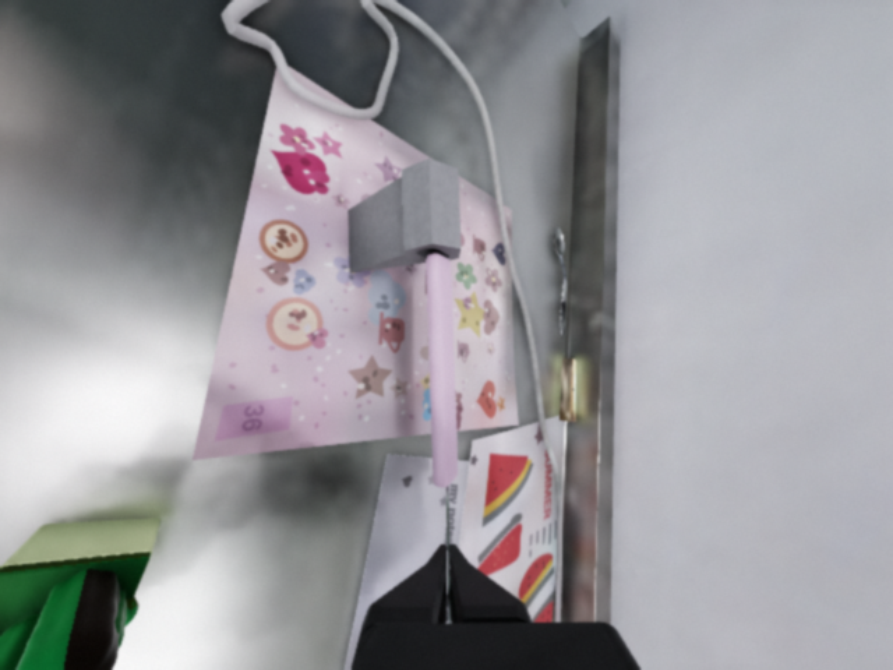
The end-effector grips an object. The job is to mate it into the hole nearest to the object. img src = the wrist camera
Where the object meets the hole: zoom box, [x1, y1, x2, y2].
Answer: [370, 220, 510, 360]
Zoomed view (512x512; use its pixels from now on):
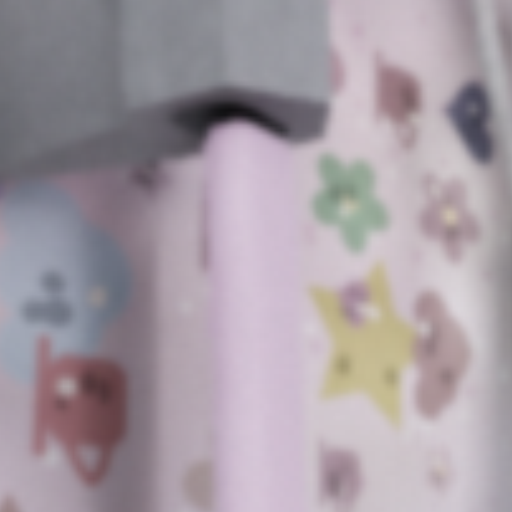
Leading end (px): (250, 130)
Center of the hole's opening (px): (230, 125)
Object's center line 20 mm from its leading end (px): (254, 280)
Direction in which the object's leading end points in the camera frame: [-0.03, -1.00, 0.03]
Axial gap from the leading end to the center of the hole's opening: 2 mm
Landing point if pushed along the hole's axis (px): (250, 118)
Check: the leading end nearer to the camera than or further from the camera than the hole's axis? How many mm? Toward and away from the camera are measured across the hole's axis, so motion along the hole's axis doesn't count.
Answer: Nearer, 3 mm
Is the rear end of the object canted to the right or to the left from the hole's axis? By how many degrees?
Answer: Left, 1 degree
